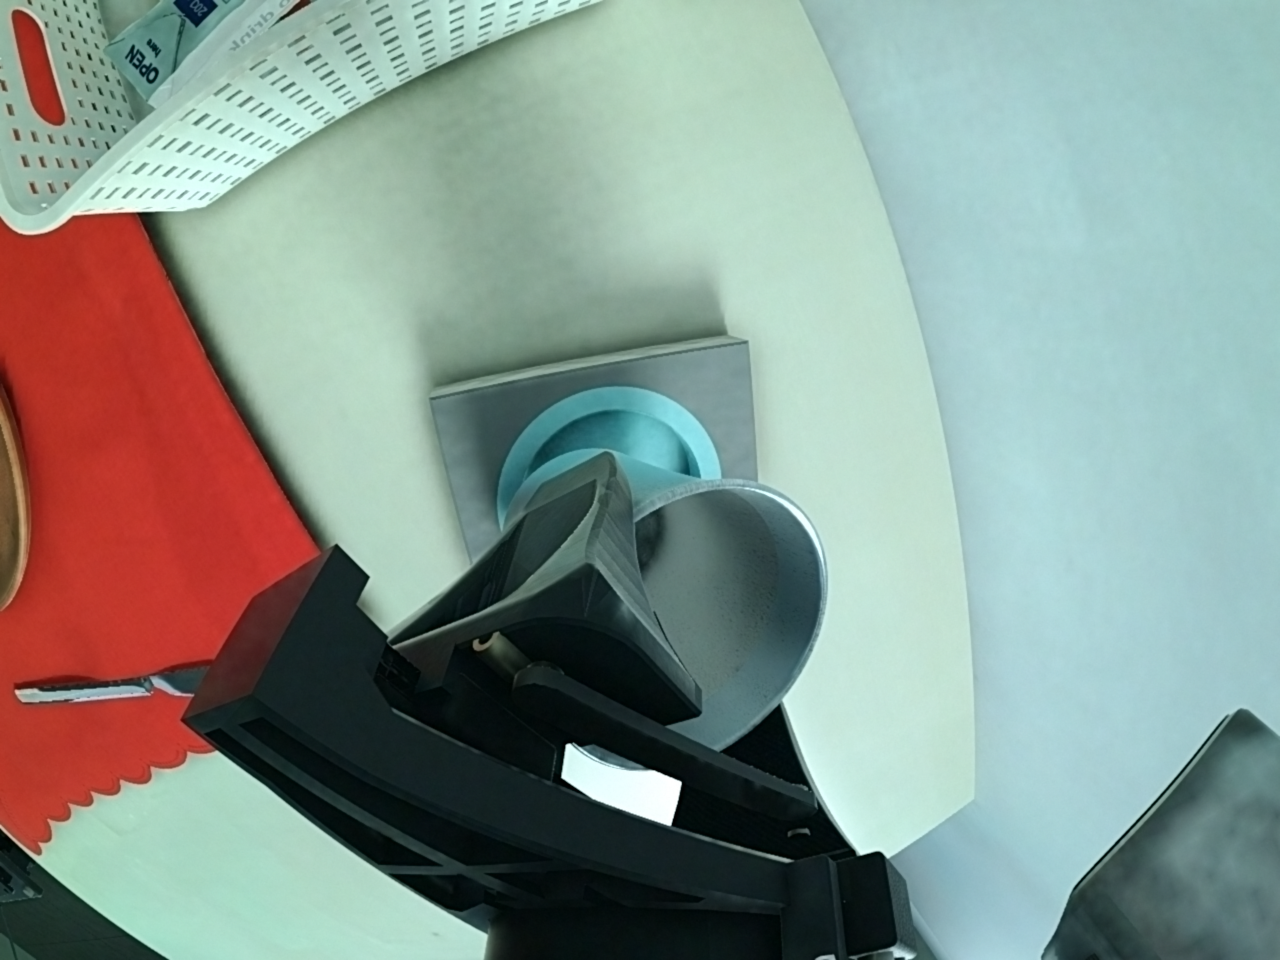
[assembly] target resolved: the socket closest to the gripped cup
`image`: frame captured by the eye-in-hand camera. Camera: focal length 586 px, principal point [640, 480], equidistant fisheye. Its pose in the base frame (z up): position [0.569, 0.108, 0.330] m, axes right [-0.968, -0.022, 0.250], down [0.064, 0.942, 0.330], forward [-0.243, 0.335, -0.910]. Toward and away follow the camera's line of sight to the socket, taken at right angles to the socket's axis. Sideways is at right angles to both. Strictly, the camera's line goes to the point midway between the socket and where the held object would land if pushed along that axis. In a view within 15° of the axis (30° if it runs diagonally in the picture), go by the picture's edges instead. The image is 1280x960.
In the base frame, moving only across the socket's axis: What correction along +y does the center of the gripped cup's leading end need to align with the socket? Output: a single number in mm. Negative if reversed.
-8
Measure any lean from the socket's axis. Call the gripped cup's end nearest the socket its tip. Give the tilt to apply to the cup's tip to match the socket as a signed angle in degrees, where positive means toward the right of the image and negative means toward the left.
+12°
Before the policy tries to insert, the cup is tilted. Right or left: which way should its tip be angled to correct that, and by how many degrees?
Right, 12 degrees
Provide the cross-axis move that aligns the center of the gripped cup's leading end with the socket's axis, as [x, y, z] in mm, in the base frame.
[-11.9, -7.7, 0.0]
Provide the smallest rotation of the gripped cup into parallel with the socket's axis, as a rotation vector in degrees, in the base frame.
[-4, 11, 0]
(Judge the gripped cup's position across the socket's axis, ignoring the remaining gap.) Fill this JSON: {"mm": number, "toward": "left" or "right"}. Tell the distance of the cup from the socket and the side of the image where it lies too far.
{"mm": 14, "toward": "left"}
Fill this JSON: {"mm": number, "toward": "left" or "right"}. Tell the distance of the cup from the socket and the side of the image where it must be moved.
{"mm": 14, "toward": "right"}
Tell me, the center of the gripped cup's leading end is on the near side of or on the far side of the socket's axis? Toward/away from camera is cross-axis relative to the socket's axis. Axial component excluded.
far side
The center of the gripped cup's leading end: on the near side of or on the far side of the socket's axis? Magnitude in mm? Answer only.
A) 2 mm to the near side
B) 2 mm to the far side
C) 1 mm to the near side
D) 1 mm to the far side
B
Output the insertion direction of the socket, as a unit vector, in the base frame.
[0.00, 0.00, -1.00]
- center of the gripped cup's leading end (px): [584, 532]
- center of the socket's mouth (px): [613, 501]
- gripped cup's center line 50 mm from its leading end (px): [649, 592]
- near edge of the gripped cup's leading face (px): [549, 461]
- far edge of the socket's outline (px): [647, 573]
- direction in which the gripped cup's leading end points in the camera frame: [-0.43, -0.25, 0.87]
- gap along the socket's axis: 7 mm
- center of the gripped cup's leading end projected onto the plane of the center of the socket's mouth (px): [580, 523]
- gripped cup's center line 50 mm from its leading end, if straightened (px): [615, 608]
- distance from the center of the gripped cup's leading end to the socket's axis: 14 mm
